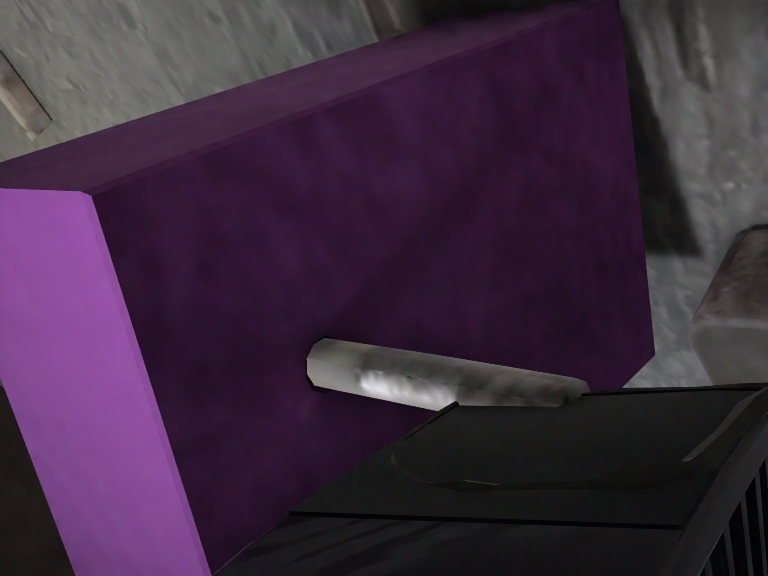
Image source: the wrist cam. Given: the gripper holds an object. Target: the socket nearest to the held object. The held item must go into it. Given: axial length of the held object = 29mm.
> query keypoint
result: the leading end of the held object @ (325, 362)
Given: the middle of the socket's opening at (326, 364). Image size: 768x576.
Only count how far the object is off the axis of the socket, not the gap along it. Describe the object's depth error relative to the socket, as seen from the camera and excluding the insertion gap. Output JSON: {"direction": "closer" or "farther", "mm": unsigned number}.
{"direction": "closer", "mm": 0.7}
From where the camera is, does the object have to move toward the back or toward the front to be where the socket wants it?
back
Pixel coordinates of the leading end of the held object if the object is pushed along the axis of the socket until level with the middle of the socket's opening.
(322, 362)
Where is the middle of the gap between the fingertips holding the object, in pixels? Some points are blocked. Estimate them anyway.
(598, 392)
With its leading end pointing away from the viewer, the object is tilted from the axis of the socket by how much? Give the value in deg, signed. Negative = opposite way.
+3.9
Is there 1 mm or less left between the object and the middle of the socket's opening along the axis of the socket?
Yes
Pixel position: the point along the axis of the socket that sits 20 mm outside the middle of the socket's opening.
(493, 398)
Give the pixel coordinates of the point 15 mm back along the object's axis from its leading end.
(438, 385)
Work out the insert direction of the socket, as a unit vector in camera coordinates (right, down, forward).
[-0.75, -0.09, 0.66]
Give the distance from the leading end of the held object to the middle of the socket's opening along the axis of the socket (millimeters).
0.4
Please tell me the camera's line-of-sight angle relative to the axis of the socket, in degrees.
46.1
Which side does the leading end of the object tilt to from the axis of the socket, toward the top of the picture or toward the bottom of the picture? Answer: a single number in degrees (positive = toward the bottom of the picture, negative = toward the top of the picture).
+0.2
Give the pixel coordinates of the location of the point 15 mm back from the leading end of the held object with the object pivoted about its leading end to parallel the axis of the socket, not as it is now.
(446, 387)
